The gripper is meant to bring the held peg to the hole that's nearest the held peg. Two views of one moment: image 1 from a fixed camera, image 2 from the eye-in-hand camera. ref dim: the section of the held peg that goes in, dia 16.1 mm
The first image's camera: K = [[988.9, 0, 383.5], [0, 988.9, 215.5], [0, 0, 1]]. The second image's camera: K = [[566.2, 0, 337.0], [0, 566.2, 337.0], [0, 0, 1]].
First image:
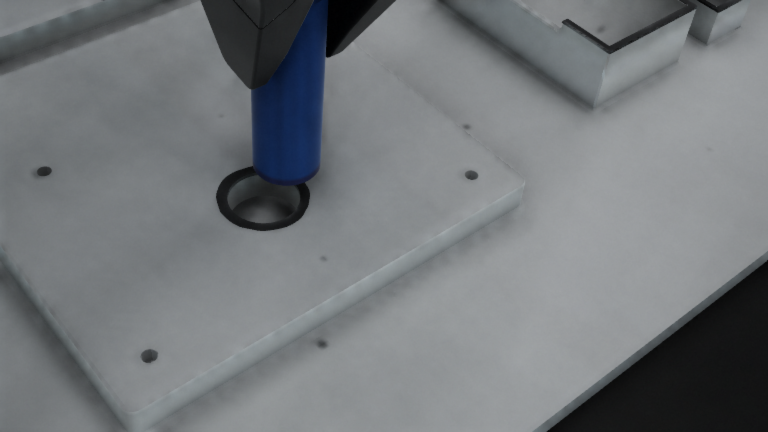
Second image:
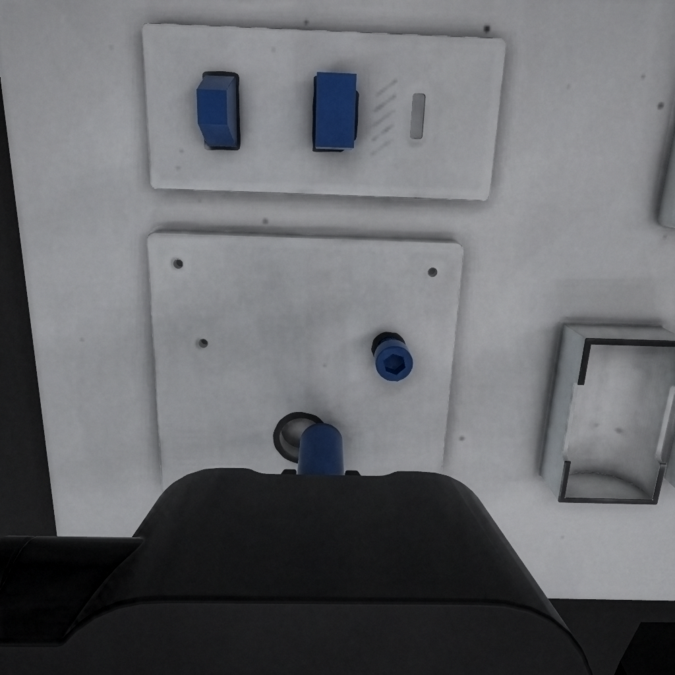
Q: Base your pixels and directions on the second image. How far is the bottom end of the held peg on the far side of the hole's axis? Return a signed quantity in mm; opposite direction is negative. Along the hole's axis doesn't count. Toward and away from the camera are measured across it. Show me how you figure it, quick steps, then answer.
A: The second image: leading end at (321, 441), hole at (301, 438)
The first image: leading end at (286, 163), hole at (264, 196)
Let g be the gap along the axis, d the offset away from the second image's camera, and s the offset to the right in the second image
s ≈ 7.7 mm
In the second image it looks 0.5 mm out along the axis: 0.45 g + 0.89 d - 0.03 s = 0.5
In the first image it looks 7.8 mm out along the axis: 0.71 g - 0.6 d + 0.38 s = 7.8
Solving: g = 5.3 mm, d = -1.9 mm
So: -1.9

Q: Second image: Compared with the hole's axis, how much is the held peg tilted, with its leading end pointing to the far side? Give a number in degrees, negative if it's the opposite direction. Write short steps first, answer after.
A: If it were straight, the held peg would be seen about 27° from end-on
It's seen about 28° from end-on
Its back end leans 28 - 27 = 1° to the far side, so its leading end points to the near side
So: -1

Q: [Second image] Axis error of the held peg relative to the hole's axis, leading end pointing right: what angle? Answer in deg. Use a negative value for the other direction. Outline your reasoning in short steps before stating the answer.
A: Leading end at (321, 441)
20 mm back along its center line: (320, 468)
If it were straight, that would be at (320, 468)
The difference has a component of 0.0 px right
At about 2.89 px/mm, that's 0.0 / 2.89 = 0.0 mm
Its back end leans asin(0.0 / 20) = 0° that way
So: 0
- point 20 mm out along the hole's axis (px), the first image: (262, 133)
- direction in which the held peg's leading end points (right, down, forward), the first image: [-0.08, 0.68, 0.72]
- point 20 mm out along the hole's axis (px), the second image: (299, 464)
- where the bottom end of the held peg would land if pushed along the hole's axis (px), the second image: (321, 435)
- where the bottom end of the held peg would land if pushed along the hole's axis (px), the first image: (286, 179)

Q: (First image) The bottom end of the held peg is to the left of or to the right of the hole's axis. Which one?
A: right

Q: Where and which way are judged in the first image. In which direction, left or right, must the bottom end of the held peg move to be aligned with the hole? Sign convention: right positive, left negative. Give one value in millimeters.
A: -5.4
